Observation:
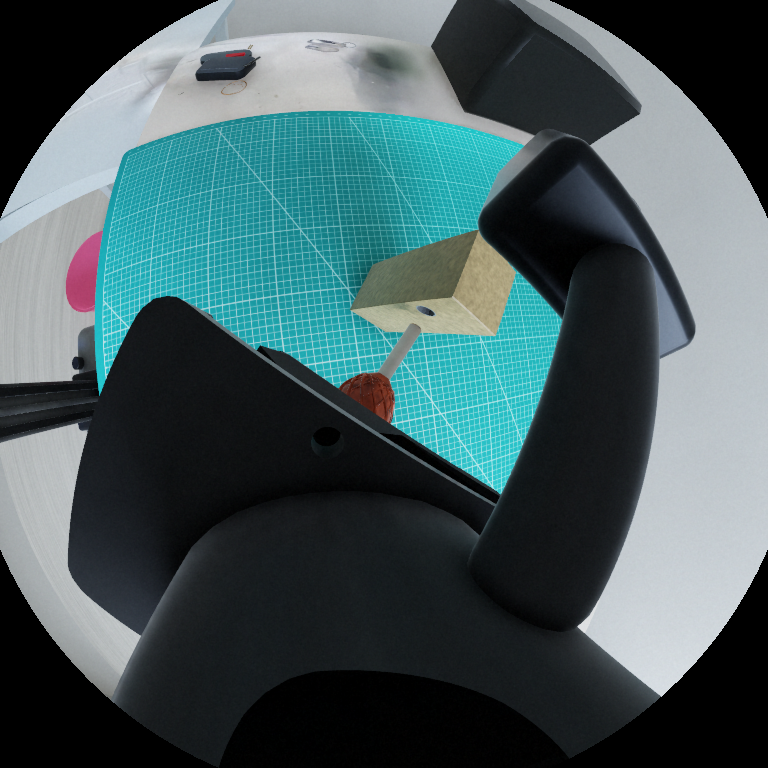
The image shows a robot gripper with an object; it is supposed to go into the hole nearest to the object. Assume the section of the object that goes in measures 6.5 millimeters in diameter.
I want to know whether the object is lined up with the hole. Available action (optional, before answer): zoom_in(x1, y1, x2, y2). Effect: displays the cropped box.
zoom_in(360, 260, 480, 380)
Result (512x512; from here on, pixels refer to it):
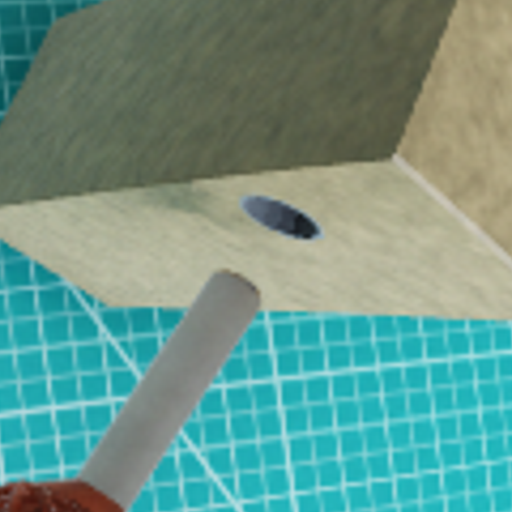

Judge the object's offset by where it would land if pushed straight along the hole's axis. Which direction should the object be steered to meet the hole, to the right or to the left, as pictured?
It should be steered to the right.

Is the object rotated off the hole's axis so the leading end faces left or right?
right

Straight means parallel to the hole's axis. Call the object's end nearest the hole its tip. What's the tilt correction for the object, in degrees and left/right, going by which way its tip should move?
9° left

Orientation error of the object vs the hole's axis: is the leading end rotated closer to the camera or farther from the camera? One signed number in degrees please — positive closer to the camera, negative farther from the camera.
-2

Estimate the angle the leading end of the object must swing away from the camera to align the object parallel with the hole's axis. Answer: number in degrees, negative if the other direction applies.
-2

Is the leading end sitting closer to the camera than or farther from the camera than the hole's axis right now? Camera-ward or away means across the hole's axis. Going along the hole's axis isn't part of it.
farther

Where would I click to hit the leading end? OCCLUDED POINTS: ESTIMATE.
[241, 283]

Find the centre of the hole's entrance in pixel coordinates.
[280, 218]

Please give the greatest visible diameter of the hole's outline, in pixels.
83

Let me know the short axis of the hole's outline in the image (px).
29

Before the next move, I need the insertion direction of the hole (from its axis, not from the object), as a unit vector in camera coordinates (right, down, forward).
[0.41, -0.91, 0.07]

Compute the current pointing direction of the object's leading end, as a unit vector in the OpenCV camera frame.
[0.55, -0.83, 0.10]

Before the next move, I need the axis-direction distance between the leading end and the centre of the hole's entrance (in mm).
7.7

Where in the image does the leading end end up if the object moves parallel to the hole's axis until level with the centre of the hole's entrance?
[266, 224]

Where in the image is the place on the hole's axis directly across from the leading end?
[254, 278]

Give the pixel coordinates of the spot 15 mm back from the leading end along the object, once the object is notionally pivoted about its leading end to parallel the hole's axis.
[187, 404]
